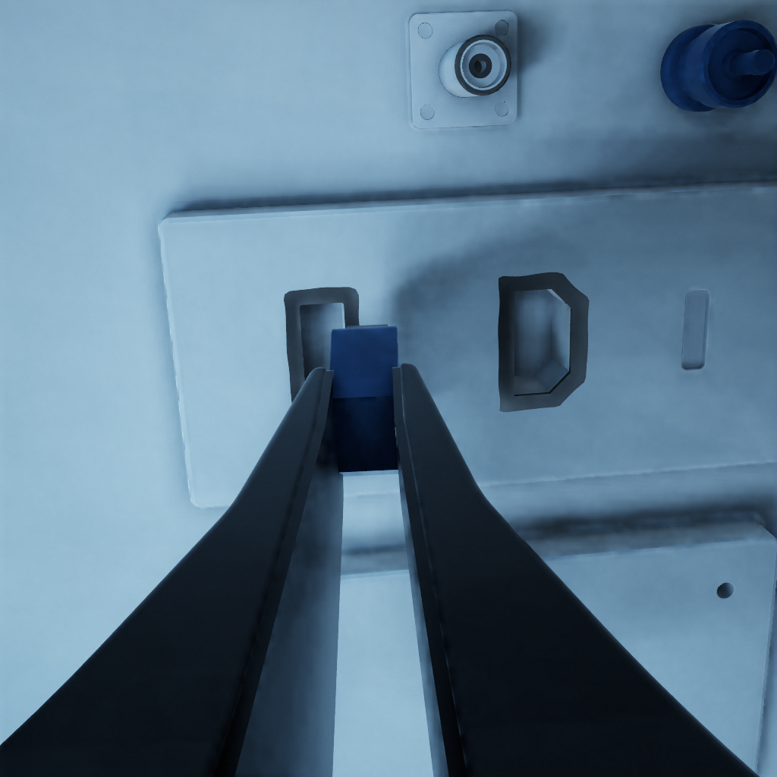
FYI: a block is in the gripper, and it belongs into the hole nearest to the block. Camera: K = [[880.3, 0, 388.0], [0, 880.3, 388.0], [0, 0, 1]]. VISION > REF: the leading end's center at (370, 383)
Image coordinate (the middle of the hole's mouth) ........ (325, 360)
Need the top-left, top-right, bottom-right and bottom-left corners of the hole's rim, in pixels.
(298, 304), (344, 301), (350, 413), (306, 416)

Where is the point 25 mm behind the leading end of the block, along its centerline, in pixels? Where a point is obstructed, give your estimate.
(365, 430)

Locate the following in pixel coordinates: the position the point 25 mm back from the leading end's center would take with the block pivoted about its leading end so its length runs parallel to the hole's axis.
(386, 440)

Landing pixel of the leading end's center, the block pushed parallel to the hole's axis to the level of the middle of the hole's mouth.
(364, 362)

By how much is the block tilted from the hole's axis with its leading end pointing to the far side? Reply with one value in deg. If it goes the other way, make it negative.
4.3

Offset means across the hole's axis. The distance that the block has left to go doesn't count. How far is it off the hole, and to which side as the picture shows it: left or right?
6 mm to the right

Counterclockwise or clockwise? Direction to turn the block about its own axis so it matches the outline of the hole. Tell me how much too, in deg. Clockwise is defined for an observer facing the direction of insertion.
clockwise, 0.5°

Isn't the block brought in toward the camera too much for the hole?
No

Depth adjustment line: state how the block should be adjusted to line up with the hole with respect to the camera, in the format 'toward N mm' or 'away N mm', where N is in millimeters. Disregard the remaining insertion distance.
toward 2 mm

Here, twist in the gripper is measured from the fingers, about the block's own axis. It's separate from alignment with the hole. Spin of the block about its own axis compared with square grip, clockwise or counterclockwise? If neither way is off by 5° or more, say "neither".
neither

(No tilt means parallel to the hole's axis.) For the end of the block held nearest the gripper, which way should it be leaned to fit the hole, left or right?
right

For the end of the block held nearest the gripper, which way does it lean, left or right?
left
